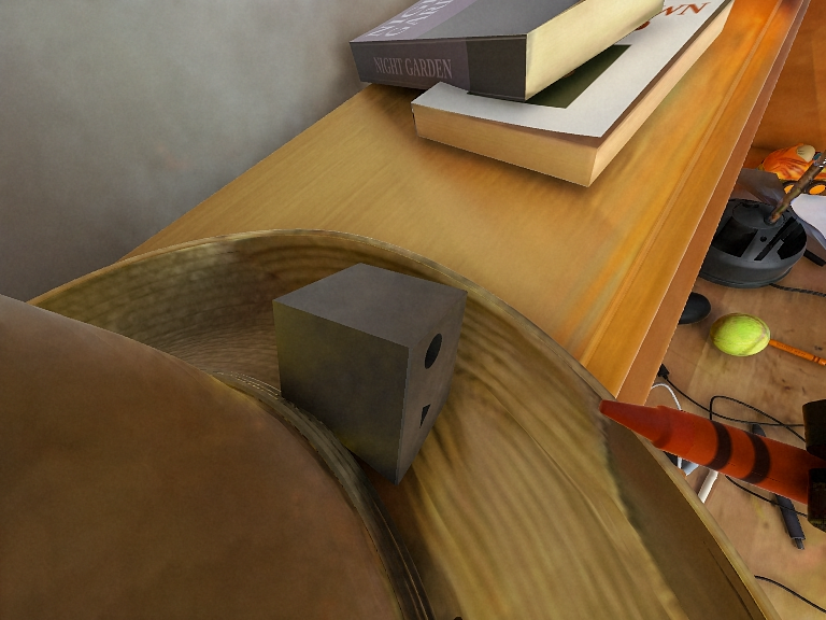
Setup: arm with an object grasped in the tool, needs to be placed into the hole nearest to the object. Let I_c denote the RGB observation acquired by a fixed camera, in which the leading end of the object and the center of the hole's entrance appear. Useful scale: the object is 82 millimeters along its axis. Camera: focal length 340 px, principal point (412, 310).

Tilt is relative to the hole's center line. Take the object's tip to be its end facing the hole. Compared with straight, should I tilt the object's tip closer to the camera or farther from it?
Closer to the camera.

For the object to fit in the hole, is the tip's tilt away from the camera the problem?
Yes

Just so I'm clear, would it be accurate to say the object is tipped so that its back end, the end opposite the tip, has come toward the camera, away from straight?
Yes
